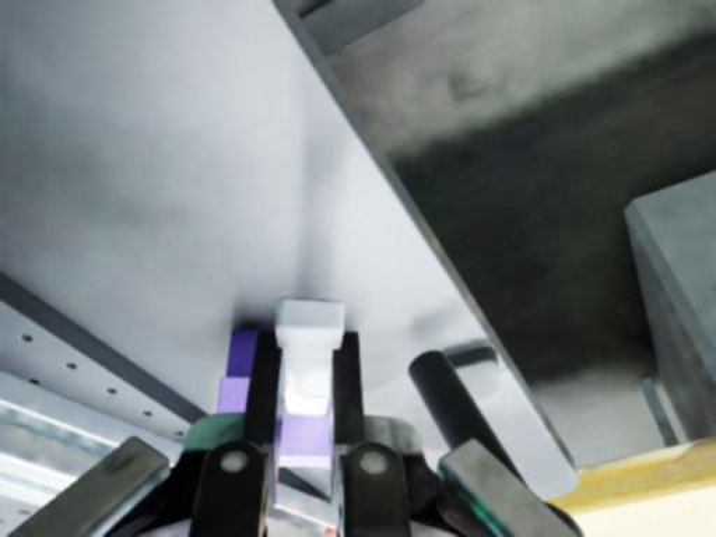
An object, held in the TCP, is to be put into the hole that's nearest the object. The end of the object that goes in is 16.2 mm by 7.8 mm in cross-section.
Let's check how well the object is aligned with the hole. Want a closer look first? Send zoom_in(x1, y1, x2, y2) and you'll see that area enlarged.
zoom_in(230, 300, 370, 440)
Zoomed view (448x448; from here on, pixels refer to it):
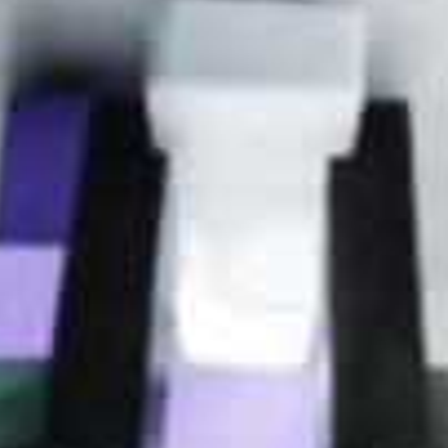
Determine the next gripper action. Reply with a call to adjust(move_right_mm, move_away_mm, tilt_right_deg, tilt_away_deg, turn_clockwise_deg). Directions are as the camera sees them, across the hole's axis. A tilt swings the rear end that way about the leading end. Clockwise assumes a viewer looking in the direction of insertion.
adjust(-2.4, 0.3, 1, 9, 0)
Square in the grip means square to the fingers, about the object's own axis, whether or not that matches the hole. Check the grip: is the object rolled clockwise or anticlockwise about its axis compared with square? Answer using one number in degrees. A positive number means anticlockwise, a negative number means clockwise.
0
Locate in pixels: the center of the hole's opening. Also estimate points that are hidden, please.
(229, 330)
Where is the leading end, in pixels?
(247, 332)
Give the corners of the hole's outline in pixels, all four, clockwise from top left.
(164, 295), (295, 299), (294, 365), (161, 362)
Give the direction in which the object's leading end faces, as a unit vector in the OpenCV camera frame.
[-0.09, 0.37, 0.92]
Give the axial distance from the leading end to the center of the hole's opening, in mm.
1 mm
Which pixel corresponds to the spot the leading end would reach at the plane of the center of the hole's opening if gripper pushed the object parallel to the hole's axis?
(247, 334)
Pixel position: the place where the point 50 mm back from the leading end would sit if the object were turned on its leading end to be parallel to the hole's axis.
(267, 182)
